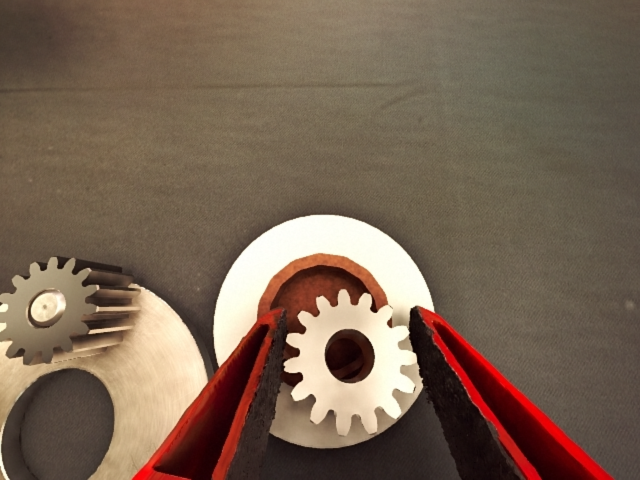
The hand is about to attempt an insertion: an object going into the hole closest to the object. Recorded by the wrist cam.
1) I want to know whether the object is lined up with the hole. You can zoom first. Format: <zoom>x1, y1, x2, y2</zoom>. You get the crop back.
<zoom>200, 130, 550, 480</zoom>
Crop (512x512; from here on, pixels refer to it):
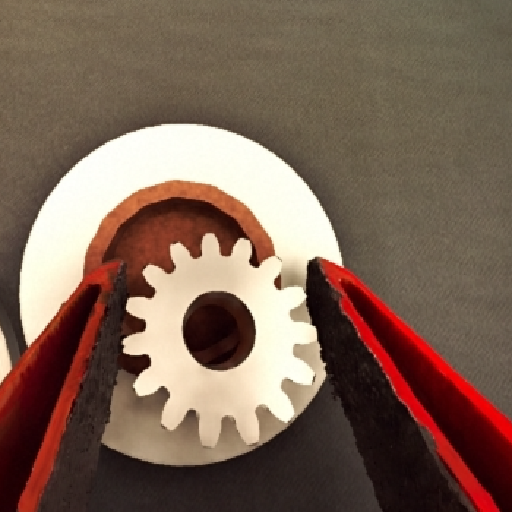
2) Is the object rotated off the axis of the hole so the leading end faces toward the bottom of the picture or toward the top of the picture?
down
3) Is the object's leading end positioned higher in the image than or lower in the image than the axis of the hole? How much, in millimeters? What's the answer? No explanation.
lower, 14.4 mm
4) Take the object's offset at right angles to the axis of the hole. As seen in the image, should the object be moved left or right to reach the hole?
Left
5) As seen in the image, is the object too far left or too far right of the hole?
Too far right
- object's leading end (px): [211, 333]
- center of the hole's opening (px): [180, 277]
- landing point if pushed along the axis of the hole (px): [210, 330]
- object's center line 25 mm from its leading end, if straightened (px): [219, 357]
